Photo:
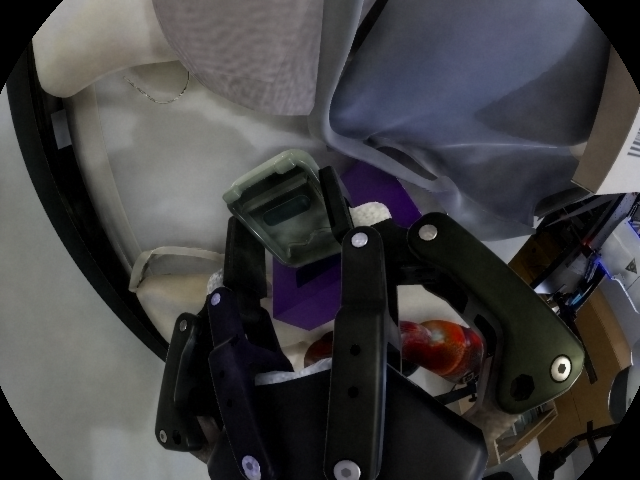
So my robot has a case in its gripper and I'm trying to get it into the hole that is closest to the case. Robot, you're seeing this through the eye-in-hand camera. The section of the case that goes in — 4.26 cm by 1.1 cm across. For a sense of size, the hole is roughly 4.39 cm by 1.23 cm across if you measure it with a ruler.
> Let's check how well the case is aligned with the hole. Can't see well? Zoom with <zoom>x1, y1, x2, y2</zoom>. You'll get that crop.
<zoom>180, 120, 390, 330</zoom>
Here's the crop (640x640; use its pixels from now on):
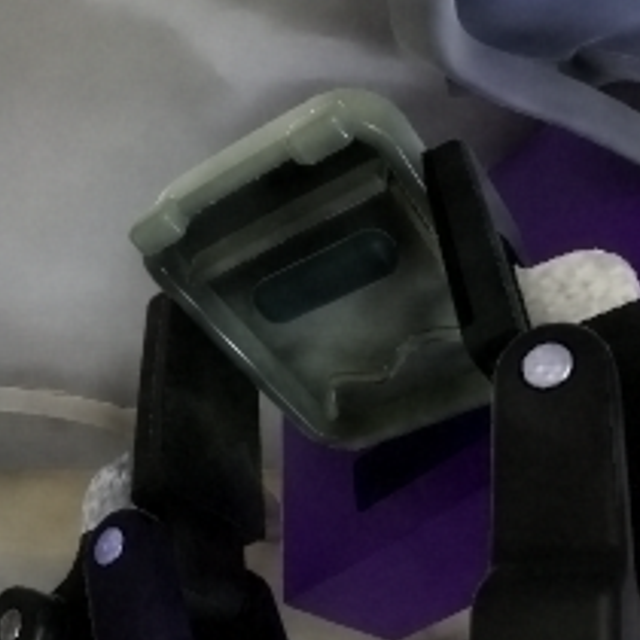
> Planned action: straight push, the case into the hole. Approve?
Not yet. Tilt the case's rear end 13° toward the bottom of the picture and 3° to the far side, pivoting on its leading end. Twist it 5° counterclockwise, as seen from its rear end. Move the case 3.5 mm toward the bottom of the picture and 1.8 mm to the near side. Then guide it straight in.
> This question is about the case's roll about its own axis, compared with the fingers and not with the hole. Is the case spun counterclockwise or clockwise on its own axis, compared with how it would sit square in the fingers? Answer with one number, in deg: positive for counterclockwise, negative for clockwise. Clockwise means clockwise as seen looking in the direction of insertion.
-5
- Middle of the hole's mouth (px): [442, 431]
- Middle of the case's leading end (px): [436, 402]
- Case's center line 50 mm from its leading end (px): [265, 183]
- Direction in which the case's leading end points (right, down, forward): [0.48, 0.63, 0.61]
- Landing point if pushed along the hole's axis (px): [448, 411]
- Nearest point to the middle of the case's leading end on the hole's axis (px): [430, 423]
